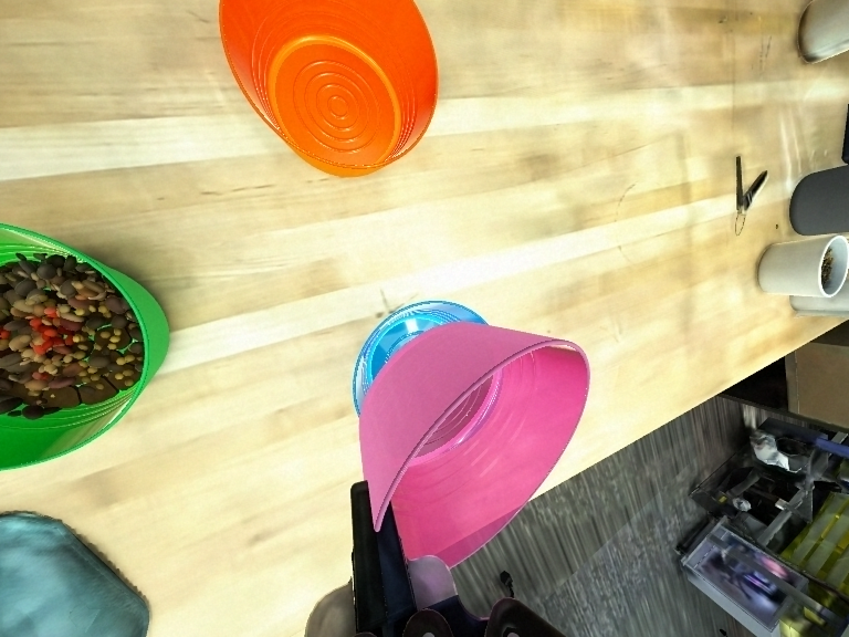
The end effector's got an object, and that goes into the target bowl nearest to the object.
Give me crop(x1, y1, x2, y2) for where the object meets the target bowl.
crop(250, 230, 580, 560)
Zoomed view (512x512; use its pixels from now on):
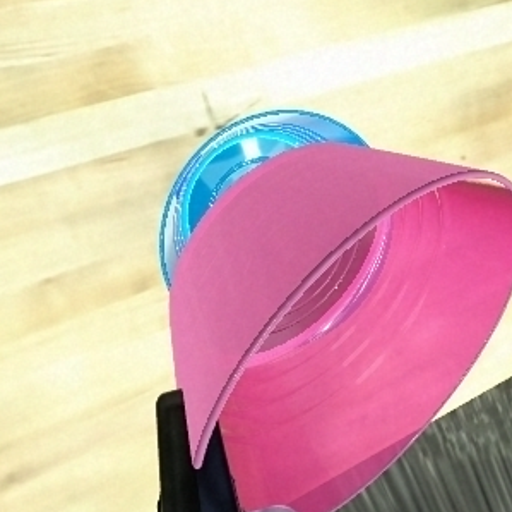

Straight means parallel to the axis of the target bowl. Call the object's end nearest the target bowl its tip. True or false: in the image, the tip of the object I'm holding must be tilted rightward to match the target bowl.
True

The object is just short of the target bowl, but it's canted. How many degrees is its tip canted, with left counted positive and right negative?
+15°
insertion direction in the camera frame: [-0.32, -0.12, 0.94]

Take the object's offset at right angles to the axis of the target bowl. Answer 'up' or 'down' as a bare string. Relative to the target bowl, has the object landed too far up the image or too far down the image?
up

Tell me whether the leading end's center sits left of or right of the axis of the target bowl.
left

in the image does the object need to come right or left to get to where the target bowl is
right

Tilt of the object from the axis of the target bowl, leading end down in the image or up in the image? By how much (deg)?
up, 16°

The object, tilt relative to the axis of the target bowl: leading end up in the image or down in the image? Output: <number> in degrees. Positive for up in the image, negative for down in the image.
16
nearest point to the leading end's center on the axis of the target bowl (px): [327, 274]
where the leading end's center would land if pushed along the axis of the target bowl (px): [257, 221]
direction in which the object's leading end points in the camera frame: [-0.53, -0.38, 0.76]
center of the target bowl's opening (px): [286, 235]
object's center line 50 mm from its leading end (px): [396, 368]
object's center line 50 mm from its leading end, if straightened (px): [364, 337]
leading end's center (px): [292, 259]
